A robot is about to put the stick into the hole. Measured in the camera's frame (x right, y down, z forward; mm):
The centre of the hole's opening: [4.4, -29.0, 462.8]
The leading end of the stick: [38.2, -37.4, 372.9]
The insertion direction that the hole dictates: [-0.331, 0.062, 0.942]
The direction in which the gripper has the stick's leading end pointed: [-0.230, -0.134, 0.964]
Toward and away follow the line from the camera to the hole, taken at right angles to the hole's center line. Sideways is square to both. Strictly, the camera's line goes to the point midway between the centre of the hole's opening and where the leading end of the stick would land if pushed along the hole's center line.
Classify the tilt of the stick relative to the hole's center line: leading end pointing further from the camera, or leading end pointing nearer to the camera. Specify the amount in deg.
9° further

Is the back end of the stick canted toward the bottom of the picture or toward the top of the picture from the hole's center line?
Down

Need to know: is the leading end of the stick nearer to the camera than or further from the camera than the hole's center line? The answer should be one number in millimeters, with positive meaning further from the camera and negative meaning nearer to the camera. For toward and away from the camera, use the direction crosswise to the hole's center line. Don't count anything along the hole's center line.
+3

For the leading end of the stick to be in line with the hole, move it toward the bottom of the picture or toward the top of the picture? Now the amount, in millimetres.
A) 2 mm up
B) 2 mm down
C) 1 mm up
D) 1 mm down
B
